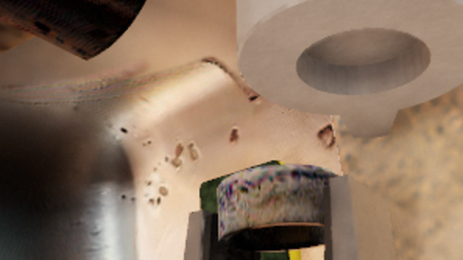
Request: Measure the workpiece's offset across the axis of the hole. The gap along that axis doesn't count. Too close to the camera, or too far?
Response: Too far.
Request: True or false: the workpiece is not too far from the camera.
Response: False
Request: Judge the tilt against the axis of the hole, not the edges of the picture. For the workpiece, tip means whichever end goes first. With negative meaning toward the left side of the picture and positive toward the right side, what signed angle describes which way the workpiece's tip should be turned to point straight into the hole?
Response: +2°
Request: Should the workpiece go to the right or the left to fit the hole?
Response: It should go to the right.
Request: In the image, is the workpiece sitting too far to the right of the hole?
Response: No
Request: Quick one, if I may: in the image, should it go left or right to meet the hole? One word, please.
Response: right
